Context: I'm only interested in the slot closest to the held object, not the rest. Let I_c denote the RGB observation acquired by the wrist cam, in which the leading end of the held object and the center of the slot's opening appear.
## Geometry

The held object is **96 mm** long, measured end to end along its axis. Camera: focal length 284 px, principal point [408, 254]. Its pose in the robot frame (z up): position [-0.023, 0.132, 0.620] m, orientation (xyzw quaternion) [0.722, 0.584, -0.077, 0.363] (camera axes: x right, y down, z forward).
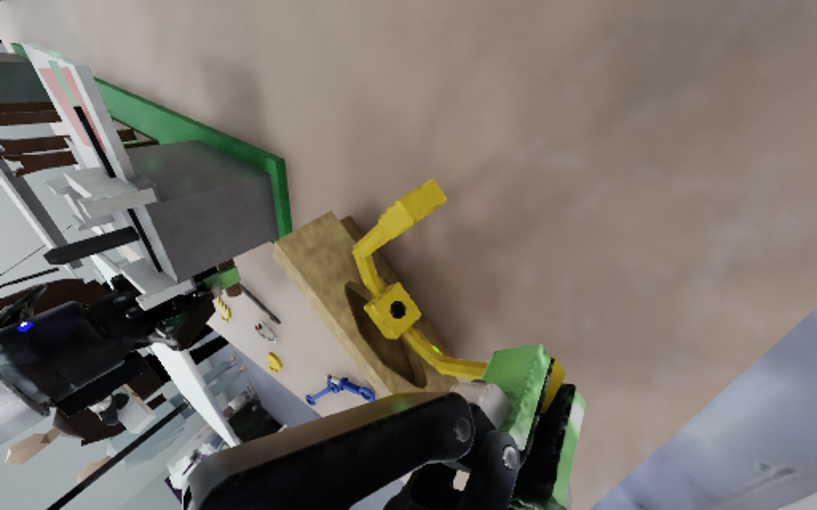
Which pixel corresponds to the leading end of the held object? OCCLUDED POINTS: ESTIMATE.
[387, 311]
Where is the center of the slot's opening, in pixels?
[386, 335]
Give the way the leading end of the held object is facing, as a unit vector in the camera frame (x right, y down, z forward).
[-0.45, 0.24, 0.86]
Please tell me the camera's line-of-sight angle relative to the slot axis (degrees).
21°
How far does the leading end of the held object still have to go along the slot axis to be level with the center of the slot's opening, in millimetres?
Can't tell exactly at this size: roughly 0 to 14 mm. A closer look would help.
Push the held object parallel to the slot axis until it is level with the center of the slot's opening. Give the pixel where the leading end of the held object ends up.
[387, 311]
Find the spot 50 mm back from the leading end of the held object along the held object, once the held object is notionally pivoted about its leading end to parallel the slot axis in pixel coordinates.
[424, 302]
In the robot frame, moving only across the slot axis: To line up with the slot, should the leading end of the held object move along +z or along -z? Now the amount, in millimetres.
+z, 10 mm
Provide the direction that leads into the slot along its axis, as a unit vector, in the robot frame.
[0.38, -0.88, -0.28]
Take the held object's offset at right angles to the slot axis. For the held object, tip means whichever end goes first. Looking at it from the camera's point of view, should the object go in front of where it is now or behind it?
front
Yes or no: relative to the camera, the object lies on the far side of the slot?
Yes
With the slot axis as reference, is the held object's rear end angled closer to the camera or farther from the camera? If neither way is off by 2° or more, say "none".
none
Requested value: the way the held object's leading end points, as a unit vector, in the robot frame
[0.34, -0.90, -0.28]
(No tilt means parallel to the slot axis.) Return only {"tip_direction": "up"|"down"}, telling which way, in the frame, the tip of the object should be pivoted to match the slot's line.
{"tip_direction": "down"}
